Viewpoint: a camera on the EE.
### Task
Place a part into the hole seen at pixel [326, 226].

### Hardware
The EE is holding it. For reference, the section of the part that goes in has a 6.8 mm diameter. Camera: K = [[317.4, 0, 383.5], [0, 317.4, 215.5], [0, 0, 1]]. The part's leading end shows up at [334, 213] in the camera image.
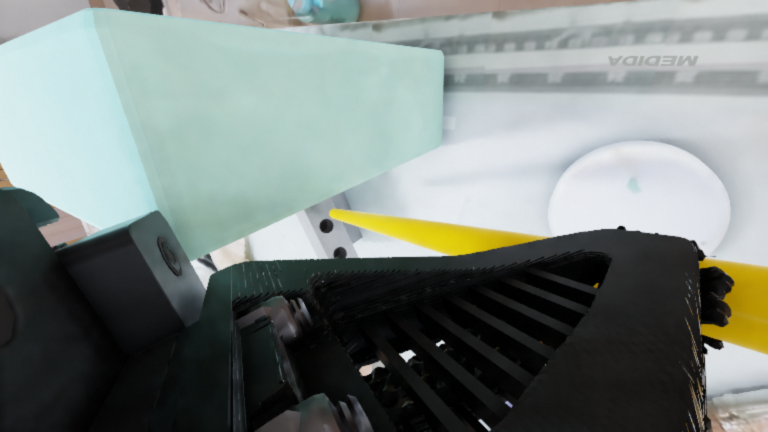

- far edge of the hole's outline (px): [333, 226]
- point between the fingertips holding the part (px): [654, 269]
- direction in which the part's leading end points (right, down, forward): [-0.51, -0.09, 0.86]
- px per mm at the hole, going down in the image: 1.5
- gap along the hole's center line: 16.3 mm
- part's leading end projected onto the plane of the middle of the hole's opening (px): [326, 213]
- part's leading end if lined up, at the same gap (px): [333, 227]

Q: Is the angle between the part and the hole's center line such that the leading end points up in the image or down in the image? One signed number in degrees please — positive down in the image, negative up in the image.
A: -3.5

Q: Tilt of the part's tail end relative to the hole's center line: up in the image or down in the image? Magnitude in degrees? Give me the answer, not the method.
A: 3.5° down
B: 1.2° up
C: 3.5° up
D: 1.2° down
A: A

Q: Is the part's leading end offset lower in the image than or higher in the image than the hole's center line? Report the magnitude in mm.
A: higher, 8.5 mm

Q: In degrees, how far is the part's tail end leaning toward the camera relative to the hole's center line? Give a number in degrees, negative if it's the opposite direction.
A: -4.6

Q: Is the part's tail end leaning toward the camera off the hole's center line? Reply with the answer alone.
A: no
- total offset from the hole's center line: 8.5 mm
